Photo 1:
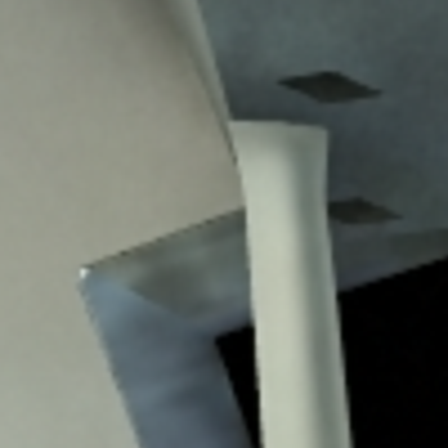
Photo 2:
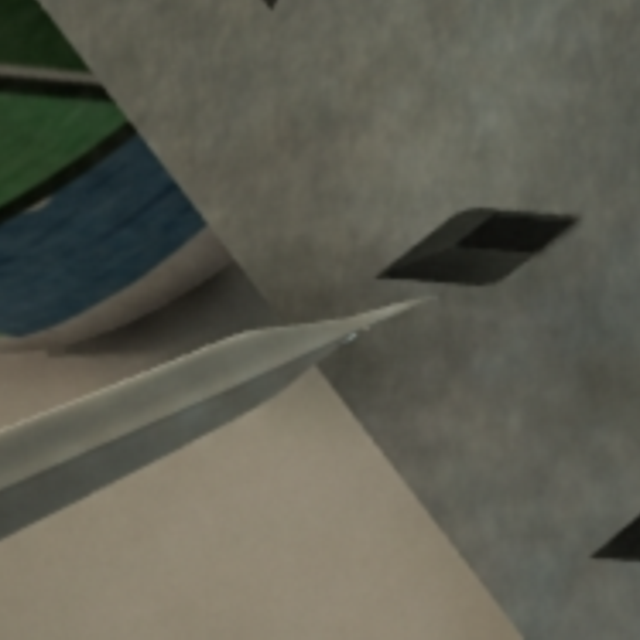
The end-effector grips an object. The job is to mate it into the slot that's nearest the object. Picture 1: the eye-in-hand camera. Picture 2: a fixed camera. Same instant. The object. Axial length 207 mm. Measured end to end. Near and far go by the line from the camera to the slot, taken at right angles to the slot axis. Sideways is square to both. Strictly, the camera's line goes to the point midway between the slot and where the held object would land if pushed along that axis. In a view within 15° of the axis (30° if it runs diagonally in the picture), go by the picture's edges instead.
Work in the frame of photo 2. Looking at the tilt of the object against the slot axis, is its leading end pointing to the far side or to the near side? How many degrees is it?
near side, 1°
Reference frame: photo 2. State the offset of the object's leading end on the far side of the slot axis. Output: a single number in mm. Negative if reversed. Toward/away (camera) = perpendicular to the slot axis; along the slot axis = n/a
+7
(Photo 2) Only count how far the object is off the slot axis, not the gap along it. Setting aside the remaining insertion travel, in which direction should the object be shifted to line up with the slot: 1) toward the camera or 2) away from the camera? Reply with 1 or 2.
1
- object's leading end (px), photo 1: (278, 123)
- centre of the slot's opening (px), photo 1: (330, 87)
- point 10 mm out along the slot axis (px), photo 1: (338, 141)
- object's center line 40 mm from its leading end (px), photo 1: (302, 367)
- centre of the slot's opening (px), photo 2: (479, 246)
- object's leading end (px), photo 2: (338, 327)
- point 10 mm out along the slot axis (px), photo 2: (401, 279)
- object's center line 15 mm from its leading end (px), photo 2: (150, 410)
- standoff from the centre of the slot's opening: 6 mm
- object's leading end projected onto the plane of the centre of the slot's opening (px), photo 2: (389, 304)
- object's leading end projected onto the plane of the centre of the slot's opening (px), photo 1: (274, 92)
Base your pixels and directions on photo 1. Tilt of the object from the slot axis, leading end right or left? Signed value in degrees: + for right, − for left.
+1
